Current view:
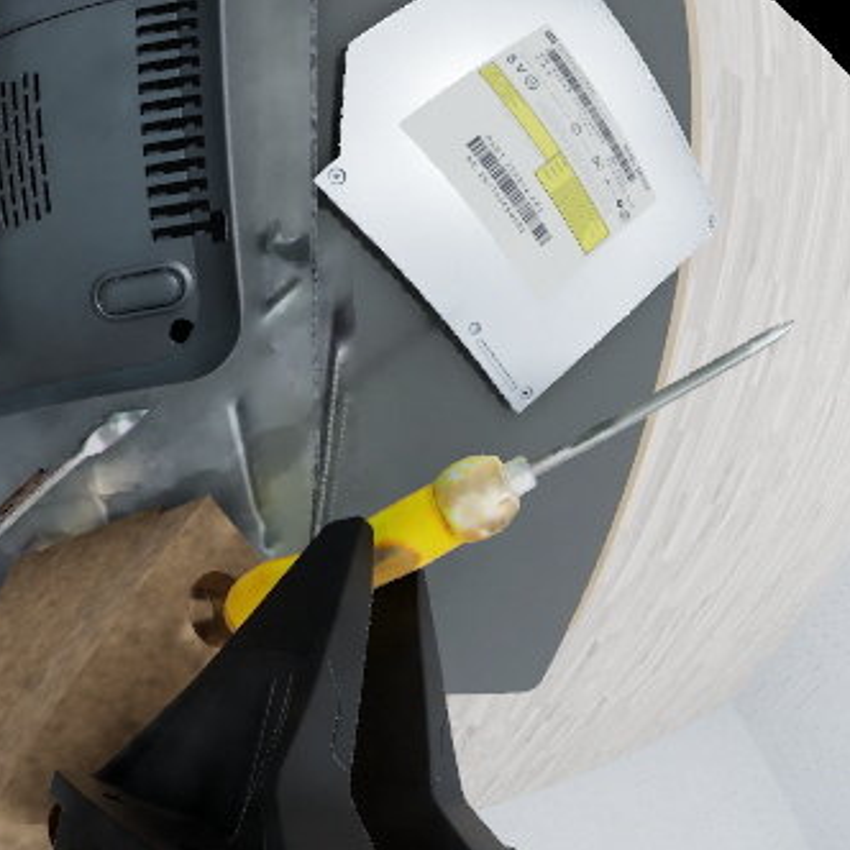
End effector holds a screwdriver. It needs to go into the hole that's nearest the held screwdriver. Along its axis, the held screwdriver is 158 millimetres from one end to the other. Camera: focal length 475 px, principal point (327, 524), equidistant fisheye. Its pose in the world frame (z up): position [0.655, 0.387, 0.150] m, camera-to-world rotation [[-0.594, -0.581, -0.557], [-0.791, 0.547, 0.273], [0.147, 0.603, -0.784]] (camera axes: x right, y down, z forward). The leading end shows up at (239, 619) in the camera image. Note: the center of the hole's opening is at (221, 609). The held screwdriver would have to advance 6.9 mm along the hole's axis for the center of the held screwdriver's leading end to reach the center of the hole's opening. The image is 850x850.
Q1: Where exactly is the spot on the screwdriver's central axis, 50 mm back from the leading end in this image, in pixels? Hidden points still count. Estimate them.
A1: (387, 545)

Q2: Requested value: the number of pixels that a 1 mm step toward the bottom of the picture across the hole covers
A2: 3.4

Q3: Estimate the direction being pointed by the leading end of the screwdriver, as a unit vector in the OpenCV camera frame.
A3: [-0.77, 0.44, 0.47]

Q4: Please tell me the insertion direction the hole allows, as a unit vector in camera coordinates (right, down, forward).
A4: [-0.76, 0.19, 0.62]

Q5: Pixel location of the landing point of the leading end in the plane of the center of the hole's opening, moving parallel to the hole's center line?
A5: (224, 620)

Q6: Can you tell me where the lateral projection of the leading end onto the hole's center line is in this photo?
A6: (236, 608)

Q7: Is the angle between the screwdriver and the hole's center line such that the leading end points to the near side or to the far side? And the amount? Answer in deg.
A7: Near side, 6 degrees

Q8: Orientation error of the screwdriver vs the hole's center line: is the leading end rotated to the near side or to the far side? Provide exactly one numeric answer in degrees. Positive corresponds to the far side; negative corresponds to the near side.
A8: -6

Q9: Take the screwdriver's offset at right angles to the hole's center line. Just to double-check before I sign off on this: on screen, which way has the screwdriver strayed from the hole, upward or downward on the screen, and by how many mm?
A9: Downward, 3.2 mm

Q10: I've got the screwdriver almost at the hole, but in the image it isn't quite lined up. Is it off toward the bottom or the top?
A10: bottom

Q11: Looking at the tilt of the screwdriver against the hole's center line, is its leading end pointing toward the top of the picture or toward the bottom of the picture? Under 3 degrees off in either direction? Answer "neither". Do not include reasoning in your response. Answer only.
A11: Down

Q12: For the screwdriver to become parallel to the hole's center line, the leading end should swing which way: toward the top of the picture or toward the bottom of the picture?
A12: Up

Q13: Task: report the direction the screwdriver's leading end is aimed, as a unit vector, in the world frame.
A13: [-0.06, 0.97, -0.22]

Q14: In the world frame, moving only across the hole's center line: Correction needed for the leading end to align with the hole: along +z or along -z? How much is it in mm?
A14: -z, 1.9 mm
